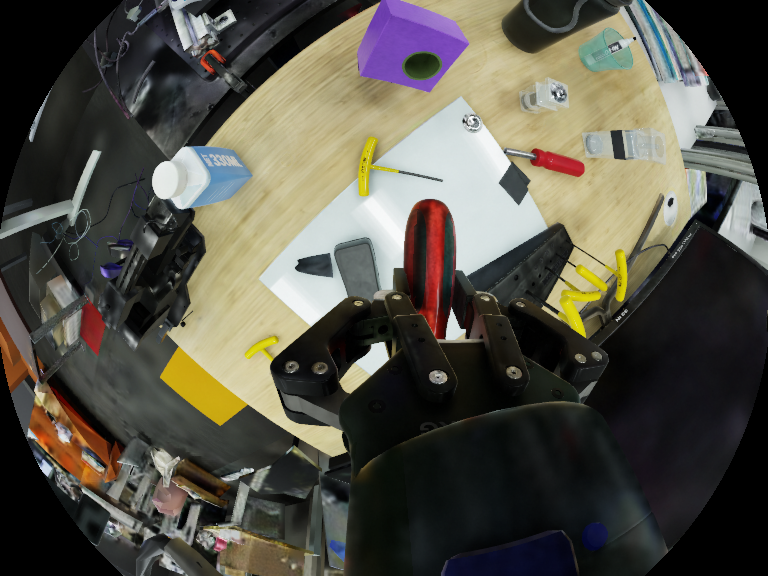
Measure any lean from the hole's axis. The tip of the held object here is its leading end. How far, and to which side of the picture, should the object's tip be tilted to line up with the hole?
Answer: 9.5° to the left

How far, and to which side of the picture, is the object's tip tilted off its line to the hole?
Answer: 9.5° to the right

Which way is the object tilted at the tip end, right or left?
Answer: Right

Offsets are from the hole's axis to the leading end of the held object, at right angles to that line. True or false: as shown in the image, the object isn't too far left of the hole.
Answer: False

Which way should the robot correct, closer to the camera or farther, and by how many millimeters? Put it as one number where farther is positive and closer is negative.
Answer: +21.5 mm

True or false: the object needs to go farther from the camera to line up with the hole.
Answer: True

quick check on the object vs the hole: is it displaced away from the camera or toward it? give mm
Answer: toward the camera, 21.5 mm
